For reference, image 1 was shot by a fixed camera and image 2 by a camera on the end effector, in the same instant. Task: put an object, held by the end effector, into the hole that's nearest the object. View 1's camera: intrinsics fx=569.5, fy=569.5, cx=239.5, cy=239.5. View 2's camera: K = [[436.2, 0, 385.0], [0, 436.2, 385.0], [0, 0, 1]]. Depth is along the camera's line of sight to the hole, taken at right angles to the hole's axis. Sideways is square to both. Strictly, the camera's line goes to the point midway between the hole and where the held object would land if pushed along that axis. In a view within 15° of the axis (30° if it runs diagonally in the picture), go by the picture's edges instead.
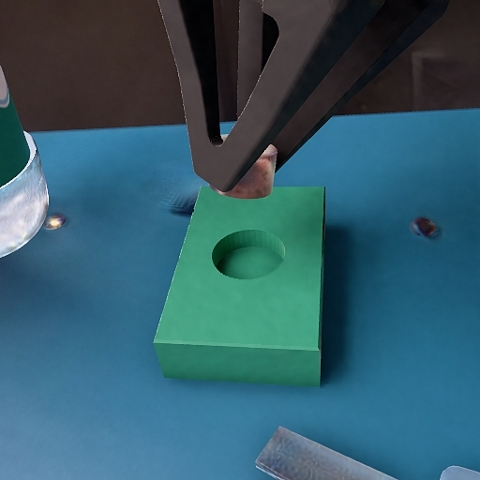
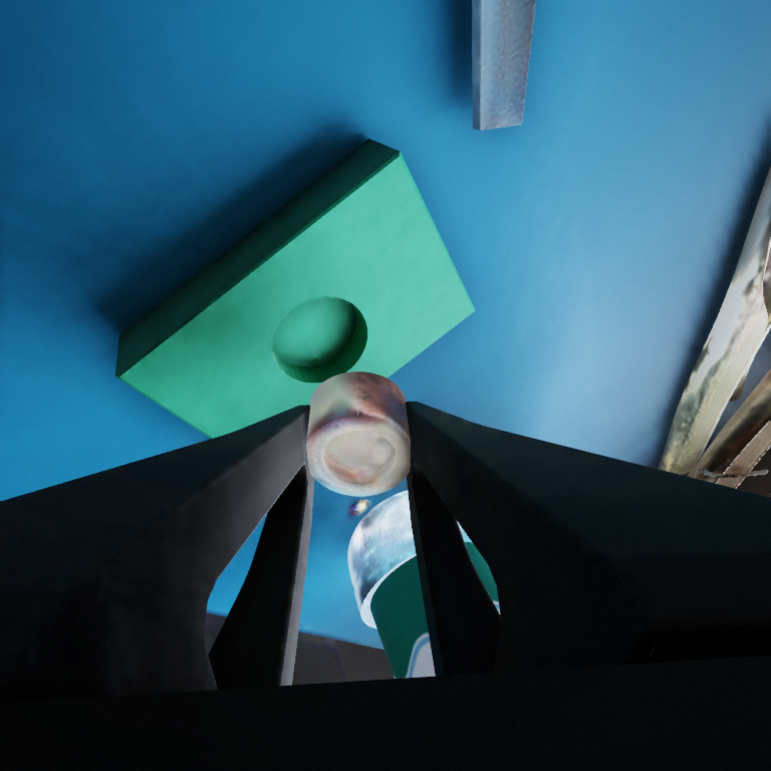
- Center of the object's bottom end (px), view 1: (240, 187)
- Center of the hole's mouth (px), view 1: (248, 252)
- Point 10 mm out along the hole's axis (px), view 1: (246, 232)
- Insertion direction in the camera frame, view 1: [0.10, 0.74, 0.66]
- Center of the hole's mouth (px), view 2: (321, 342)
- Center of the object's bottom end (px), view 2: (358, 409)
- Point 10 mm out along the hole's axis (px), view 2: (332, 361)
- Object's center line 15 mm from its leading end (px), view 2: (358, 459)
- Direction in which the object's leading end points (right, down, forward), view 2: [-0.05, -0.61, 0.79]
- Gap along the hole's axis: 30.4 mm
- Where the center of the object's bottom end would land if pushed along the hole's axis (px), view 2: (320, 343)
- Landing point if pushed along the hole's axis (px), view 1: (248, 252)

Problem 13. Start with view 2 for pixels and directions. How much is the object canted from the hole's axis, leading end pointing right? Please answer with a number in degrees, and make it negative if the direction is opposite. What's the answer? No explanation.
+19

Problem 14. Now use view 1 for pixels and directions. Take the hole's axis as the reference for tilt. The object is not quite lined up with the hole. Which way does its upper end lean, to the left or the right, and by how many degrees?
To the right, 13°

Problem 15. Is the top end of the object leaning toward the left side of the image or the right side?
Right side

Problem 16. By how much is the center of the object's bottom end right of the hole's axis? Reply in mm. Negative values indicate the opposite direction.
0.0
